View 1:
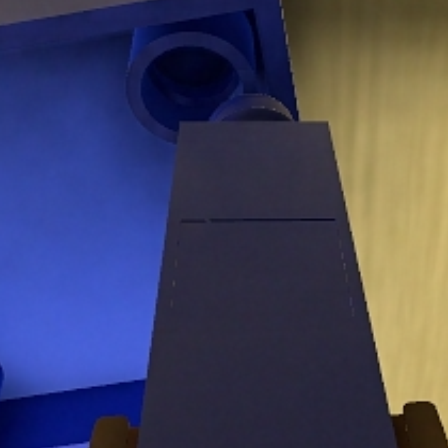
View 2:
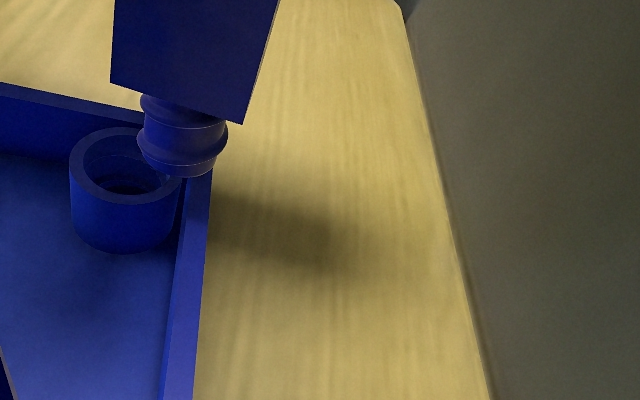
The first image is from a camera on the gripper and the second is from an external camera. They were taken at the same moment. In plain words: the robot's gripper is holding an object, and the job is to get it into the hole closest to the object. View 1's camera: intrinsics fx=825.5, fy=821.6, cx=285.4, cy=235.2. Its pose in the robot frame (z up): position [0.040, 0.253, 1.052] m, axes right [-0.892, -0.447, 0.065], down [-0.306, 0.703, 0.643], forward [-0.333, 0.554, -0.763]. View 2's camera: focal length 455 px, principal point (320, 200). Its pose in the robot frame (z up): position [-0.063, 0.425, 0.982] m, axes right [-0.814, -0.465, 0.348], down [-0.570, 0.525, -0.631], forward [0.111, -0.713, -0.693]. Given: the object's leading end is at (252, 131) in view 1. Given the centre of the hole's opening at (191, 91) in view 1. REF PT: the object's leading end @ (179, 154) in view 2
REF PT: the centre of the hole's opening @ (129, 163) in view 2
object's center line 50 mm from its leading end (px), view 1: (256, 253)
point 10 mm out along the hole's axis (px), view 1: (190, 113)
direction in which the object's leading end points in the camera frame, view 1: [-0.05, -0.55, 0.83]
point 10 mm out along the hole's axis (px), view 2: (131, 139)
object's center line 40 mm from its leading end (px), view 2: (205, 17)
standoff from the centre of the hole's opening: 13.1 mm
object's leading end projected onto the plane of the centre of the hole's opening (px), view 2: (173, 185)
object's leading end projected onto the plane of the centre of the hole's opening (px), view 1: (250, 102)
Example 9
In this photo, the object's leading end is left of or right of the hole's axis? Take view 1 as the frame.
right
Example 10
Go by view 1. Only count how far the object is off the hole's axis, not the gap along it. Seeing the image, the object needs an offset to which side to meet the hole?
The left
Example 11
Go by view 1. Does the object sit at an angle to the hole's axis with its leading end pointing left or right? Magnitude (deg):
right, 1.1°
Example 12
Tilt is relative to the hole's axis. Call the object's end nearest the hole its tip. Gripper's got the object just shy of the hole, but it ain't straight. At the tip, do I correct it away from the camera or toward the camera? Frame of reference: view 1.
Toward
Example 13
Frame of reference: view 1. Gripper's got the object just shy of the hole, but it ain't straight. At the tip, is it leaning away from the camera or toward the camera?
Away
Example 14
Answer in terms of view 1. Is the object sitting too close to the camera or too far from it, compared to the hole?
Too far
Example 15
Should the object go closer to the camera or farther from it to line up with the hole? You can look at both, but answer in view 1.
Closer
